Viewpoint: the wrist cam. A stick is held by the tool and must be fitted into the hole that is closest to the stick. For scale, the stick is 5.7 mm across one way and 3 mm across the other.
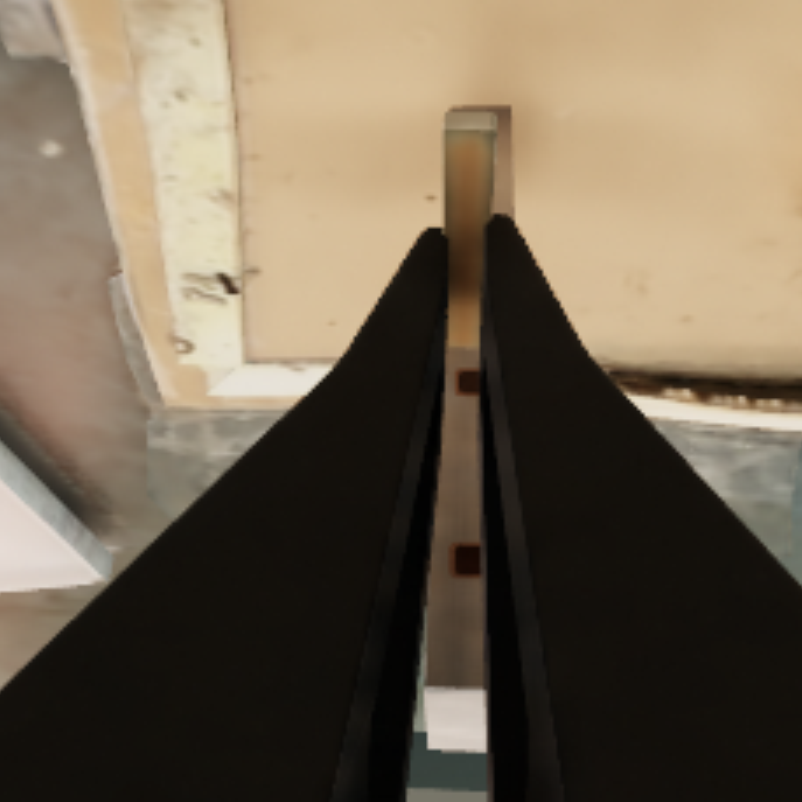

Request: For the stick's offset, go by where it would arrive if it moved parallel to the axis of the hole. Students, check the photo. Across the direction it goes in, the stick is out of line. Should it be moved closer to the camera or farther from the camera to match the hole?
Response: Farther

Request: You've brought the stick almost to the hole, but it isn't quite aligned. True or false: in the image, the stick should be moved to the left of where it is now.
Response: False

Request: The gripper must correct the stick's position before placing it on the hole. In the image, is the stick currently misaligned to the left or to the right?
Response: To the left

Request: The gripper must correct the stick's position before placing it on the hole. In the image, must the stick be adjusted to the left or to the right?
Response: To the right
